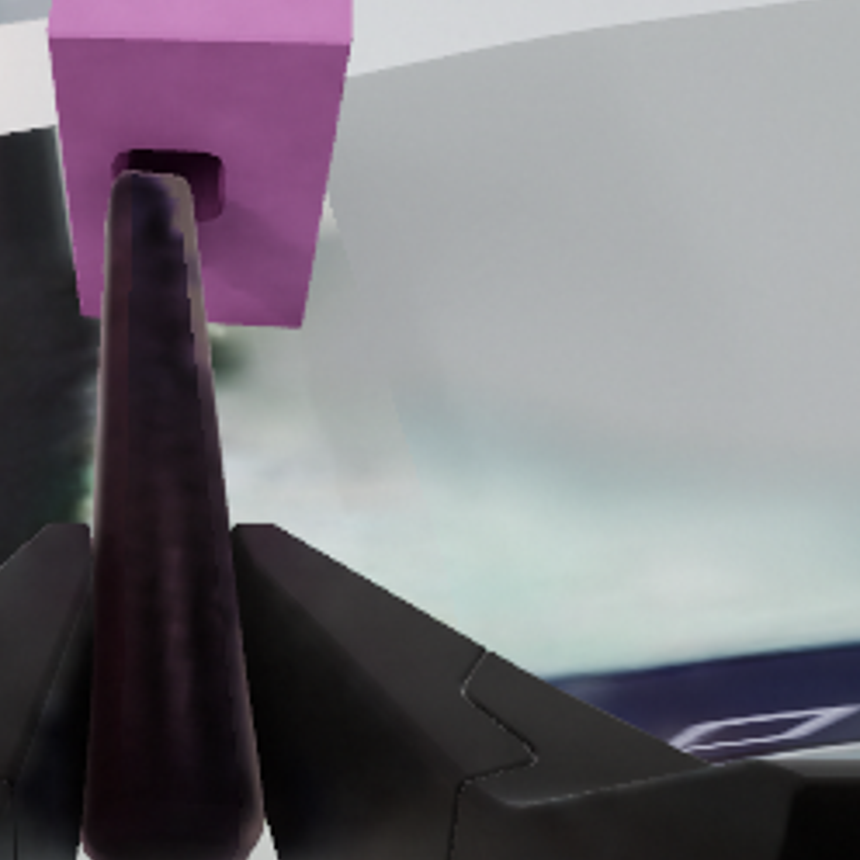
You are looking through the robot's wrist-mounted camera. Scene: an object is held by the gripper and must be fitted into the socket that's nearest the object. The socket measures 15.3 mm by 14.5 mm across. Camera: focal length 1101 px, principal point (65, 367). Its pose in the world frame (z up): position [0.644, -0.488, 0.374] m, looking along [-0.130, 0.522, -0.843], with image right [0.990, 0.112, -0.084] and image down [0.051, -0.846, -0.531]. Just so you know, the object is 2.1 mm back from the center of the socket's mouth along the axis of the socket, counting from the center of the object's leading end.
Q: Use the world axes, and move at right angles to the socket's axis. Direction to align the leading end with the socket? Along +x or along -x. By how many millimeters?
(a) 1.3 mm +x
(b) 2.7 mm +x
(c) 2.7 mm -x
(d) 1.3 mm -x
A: b

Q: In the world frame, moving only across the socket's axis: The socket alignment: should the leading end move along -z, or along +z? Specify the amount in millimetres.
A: +z, 0.1 mm

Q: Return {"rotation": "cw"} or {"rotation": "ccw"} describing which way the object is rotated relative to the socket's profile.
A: {"rotation": "cw"}

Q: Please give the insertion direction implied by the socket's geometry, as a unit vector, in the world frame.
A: [0.02, 1.00, 0.00]

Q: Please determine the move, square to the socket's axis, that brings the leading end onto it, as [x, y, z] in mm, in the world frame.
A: [2.7, 0.0, 0.1]

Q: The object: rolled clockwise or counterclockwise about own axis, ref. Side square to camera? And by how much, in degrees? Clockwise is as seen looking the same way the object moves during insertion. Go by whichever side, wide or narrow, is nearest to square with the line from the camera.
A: Clockwise, 10 degrees

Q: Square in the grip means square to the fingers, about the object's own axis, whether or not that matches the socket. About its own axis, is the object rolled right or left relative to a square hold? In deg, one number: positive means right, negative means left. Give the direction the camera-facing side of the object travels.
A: 6

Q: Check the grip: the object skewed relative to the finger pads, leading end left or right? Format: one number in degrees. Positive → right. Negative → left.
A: 1

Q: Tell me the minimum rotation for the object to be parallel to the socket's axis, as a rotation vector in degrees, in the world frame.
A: [11, 0, -7]

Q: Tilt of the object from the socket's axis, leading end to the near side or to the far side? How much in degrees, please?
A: Far side, 11 degrees

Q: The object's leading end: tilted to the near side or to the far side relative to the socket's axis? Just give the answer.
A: Far side

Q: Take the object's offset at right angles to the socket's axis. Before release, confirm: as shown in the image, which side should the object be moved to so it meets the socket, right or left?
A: Right

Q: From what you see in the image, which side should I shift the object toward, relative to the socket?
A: The right

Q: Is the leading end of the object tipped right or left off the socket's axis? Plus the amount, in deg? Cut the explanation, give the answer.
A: Left, 6 degrees

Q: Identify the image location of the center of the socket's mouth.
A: (168, 187)

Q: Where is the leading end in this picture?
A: (147, 198)

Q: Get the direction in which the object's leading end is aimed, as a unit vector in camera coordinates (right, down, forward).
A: [0.03, -0.73, 0.68]

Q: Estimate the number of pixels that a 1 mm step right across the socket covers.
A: 7.3

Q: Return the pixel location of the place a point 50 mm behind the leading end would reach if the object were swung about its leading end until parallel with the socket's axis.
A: (107, 536)
